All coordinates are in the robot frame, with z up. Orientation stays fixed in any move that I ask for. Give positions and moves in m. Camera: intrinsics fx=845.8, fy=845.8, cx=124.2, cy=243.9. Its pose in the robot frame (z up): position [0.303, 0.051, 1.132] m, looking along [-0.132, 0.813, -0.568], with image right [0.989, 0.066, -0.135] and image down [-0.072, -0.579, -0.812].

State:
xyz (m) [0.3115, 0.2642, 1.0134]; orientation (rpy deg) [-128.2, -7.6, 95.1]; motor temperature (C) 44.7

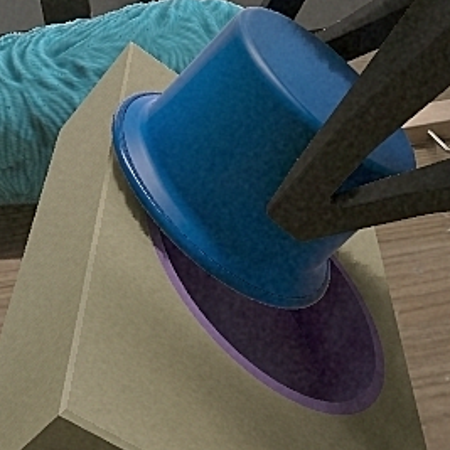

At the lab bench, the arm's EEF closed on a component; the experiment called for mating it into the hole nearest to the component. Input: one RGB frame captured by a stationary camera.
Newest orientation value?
[-128.2, -7.6, 95.1]
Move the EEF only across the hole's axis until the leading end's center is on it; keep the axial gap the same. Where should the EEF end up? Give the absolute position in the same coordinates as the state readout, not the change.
[0.3261, 0.2469, 0.9982]
